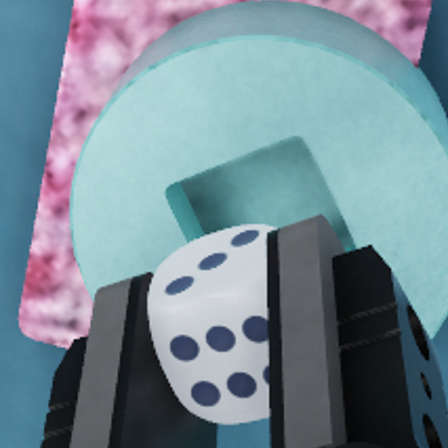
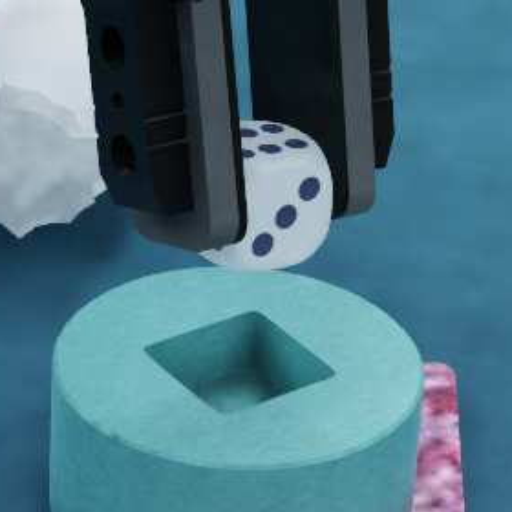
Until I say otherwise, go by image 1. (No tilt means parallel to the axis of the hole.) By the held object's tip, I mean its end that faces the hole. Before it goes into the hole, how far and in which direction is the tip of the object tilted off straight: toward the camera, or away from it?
6° toward the camera

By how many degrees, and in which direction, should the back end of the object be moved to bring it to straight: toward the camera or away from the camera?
6°, toward the camera

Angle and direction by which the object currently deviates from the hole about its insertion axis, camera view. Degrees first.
3° clockwise

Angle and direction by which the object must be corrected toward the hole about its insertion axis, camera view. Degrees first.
3° counterclockwise

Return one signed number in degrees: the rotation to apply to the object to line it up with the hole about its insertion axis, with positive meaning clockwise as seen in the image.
-3

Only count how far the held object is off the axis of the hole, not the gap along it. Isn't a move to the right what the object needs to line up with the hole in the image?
Yes

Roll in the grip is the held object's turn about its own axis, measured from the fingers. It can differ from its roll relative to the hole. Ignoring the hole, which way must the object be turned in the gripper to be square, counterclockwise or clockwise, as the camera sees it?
It must be turned counterclockwise in the gripper.

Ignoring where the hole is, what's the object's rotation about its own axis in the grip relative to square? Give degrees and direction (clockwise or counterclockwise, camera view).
2° clockwise
